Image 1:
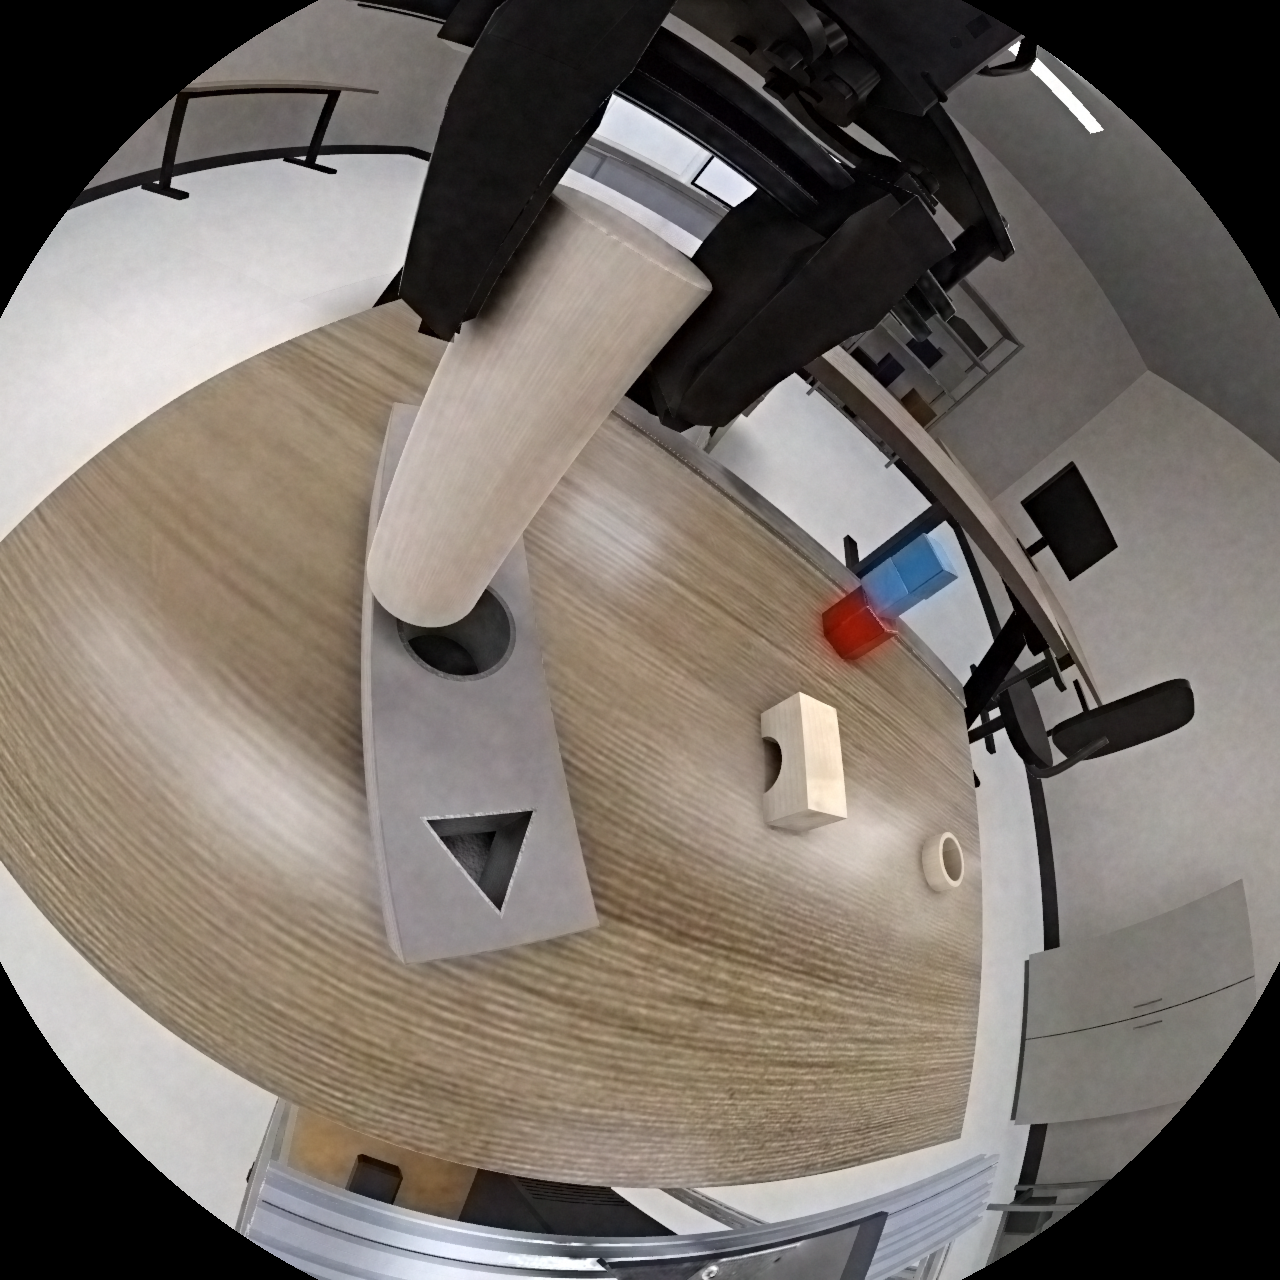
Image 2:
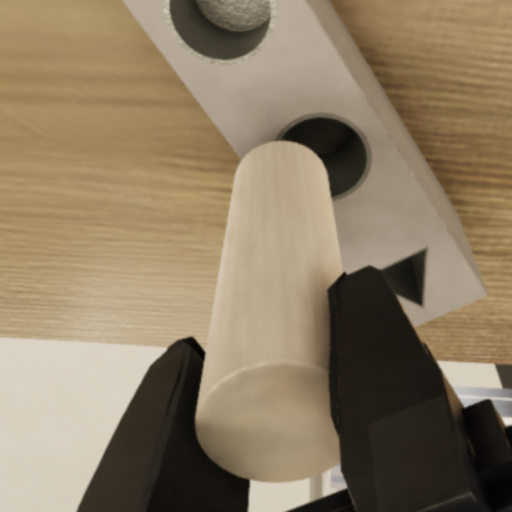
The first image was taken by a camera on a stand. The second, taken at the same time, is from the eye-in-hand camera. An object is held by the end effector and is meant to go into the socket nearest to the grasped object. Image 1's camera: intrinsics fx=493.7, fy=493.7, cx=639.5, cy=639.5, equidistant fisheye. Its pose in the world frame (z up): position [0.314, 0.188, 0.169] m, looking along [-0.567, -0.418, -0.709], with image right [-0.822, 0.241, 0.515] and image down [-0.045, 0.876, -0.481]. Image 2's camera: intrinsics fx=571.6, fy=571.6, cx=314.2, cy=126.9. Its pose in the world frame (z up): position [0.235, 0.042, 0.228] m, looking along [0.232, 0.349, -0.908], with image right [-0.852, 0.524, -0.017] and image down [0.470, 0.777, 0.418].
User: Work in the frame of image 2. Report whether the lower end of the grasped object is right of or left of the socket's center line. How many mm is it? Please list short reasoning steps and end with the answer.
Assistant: Leading end at (281, 182), socket at (321, 159)
Gap along the axis ≈ 13.0 mm
Pushed straight in, it lands at (284, 162)
Its miss has a component of 37.0 px left
Scale that way ≈ 2.95 px/mm
Offset = 37.0 / 2.95 = 12.5 mm
Answer: Left, 12.5 mm

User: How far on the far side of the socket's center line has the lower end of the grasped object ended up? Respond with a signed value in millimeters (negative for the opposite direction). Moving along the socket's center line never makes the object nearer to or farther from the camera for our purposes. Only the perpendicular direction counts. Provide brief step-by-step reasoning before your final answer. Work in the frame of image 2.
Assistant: Image 2: leading end at (281, 182), socket at (321, 159)
Image 1: leading end at (424, 575), socket at (457, 623)
Let g be the gap along the axis, d the offset away from image 2's camera, and s the offset to the right in image 2
s ≈ -12.5 mm
In image 2 it looks 7.6 mm out along the axis: 0.47 g + 0.88 d + 0.06 s = 7.6
In image 1 it looks 7.2 mm out along the axis: 0.56 g - 0.82 d - 0.16 s = 7.2
Solving: g = 13.0 mm, d = 2.5 mm
Answer: 2.5

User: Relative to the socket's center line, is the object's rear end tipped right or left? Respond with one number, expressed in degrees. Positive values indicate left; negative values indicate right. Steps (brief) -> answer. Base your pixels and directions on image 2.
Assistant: Leading end at (281, 182)
50 mm back along its center line: (282, 283)
If it were straight, that would be at (267, 287)
The difference has a component of 14.9 px right
At about 4.19 px/mm, that's 14.9 / 4.19 = 3.6 mm
Its rear end leans asin(3.6 / 50) = 4° that way, so its leading end points left
Answer: -4
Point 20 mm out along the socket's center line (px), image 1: (477, 580)
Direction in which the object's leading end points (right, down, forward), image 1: [-0.58, 0.46, 0.67]
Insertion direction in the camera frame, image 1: [-0.52, 0.48, 0.71]
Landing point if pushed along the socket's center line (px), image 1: (415, 604)

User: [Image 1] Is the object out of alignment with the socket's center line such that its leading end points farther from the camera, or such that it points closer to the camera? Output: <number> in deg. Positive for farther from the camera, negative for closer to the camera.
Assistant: -1
